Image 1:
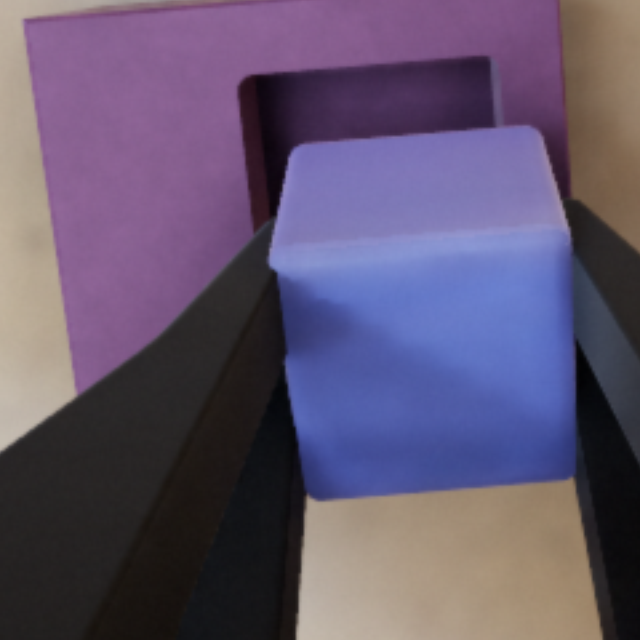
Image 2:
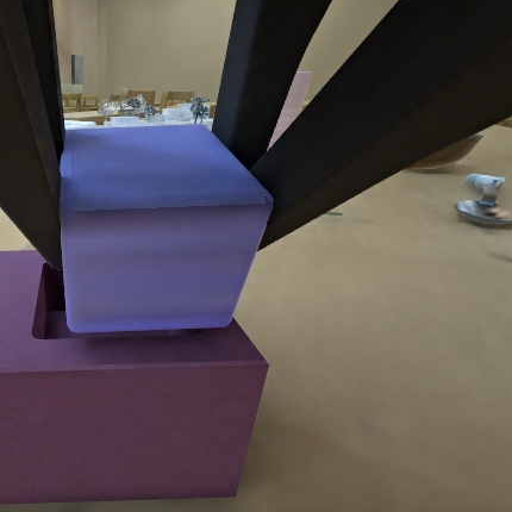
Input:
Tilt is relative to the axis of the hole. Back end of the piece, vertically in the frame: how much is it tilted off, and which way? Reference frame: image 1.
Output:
15°, down
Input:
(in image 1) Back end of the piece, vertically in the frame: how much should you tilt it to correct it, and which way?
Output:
15°, up
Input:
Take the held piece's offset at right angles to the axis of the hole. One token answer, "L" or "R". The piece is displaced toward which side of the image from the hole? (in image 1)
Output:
R
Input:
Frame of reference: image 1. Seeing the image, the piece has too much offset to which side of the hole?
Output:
The right
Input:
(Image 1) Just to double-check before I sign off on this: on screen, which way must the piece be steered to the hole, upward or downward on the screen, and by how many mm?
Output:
Upward, 4.2 mm
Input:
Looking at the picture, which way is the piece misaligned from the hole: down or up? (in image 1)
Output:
Down
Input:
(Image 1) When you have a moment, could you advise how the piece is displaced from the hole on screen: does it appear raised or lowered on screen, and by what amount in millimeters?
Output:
Lowered, 4.2 mm
